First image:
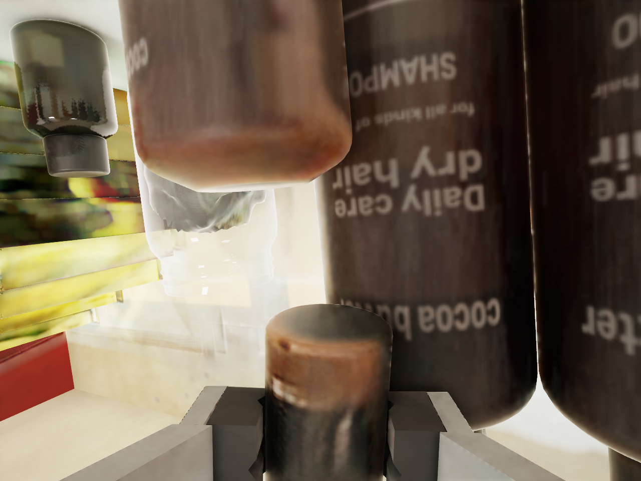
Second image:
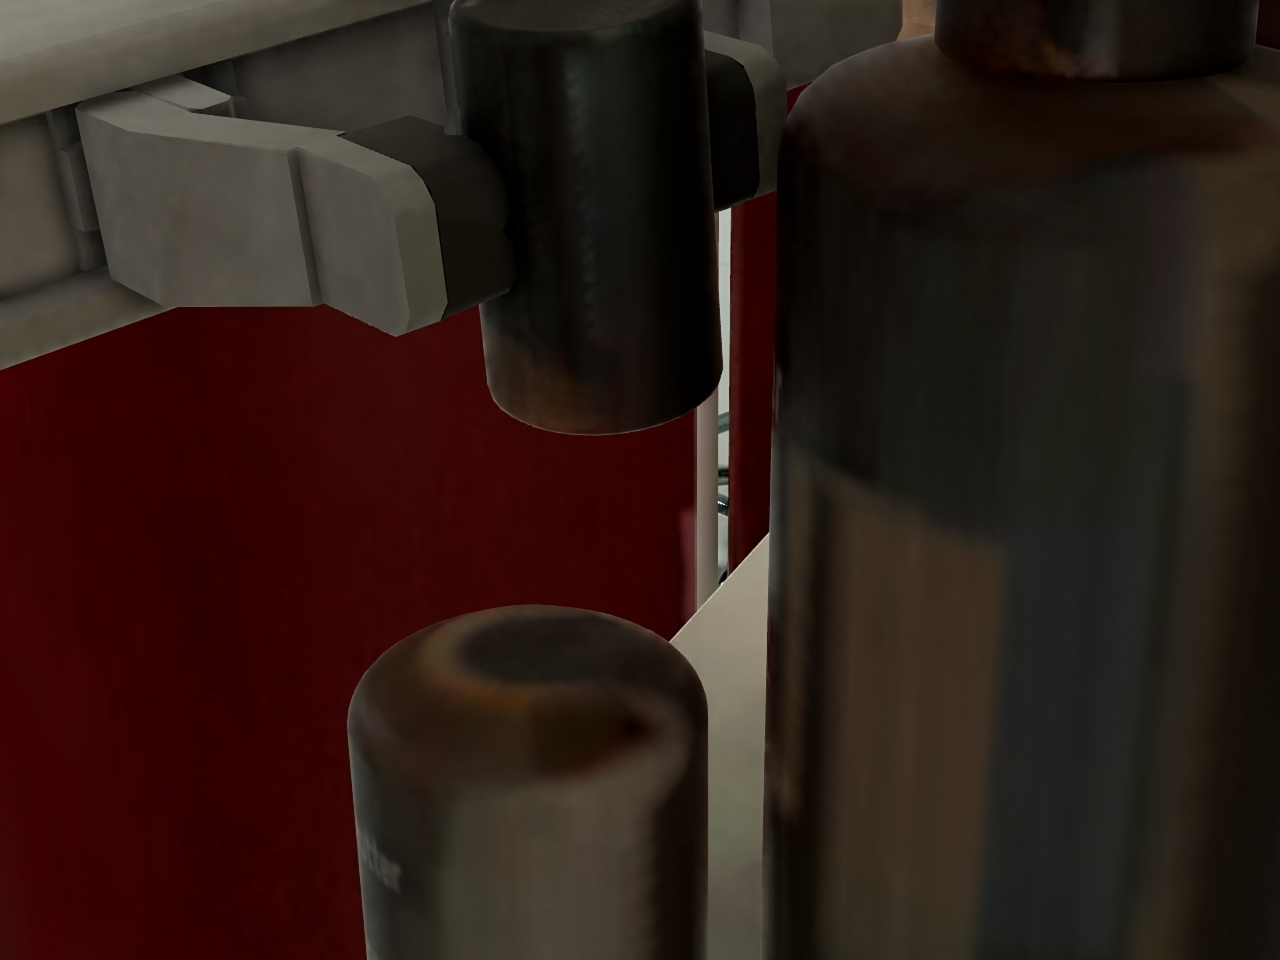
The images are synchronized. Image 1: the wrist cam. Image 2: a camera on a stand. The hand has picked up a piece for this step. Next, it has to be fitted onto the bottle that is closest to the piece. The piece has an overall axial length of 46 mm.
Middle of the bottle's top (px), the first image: (255, 187)
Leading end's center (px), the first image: (328, 321)
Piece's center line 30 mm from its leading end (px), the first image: (324, 447)
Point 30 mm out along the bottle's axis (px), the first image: (270, 325)
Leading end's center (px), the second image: (606, 382)
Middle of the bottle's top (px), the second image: (527, 648)
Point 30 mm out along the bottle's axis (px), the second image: (519, 410)
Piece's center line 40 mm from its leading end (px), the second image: (578, 50)
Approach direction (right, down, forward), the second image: [0.01, 0.92, 0.39]
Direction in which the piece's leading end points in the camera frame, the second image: [0.06, 0.86, 0.51]
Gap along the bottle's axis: 0.0301 m
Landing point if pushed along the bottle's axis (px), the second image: (609, 615)
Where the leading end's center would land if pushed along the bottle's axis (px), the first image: (315, 181)
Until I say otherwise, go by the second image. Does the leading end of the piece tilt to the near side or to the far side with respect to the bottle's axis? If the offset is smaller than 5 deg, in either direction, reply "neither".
Far side
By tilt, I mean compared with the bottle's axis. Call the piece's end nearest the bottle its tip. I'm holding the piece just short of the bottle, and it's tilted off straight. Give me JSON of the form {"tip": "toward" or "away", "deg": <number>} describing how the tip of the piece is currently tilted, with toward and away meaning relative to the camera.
{"tip": "away", "deg": 7}
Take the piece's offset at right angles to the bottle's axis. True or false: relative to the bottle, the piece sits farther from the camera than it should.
True
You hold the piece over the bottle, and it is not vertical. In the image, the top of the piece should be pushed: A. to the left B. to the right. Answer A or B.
B
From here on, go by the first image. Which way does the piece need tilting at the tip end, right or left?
Left
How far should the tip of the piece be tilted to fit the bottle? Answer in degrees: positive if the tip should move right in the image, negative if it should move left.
-7°
